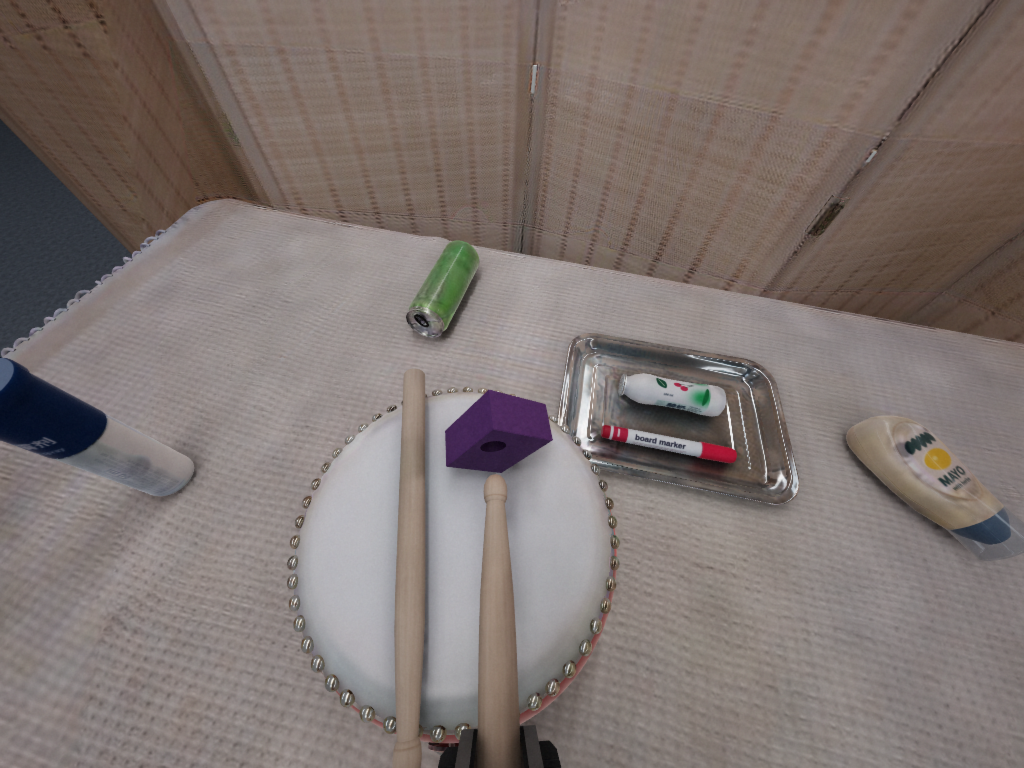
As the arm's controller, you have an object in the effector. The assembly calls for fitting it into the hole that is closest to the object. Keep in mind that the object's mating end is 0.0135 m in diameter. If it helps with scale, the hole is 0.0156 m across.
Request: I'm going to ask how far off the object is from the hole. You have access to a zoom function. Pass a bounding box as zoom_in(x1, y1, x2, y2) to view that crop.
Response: zoom_in(390, 420, 570, 600)
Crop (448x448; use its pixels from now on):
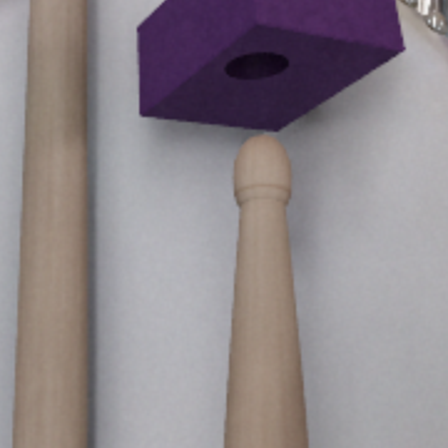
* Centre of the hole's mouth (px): (256, 66)
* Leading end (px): (261, 136)
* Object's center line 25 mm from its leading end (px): (263, 245)
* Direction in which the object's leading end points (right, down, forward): [-0.04, -0.79, 0.61]
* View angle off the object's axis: 66°
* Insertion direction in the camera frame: [-0.13, -0.83, 0.54]
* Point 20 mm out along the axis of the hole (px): (265, 146)
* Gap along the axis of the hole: 16.7 mm
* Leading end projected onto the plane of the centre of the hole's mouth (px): (254, 70)
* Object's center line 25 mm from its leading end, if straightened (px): (273, 247)

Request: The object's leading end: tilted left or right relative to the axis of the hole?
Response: Right

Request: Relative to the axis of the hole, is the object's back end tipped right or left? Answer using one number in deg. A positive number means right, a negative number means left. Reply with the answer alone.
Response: -5

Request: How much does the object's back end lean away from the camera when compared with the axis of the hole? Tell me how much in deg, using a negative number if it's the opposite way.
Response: -4

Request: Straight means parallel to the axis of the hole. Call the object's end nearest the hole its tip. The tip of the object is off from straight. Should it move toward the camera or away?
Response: toward

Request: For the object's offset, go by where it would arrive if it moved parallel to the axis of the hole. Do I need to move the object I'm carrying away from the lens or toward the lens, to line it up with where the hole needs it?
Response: I need to move it toward the lens.
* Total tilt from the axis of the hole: 7°
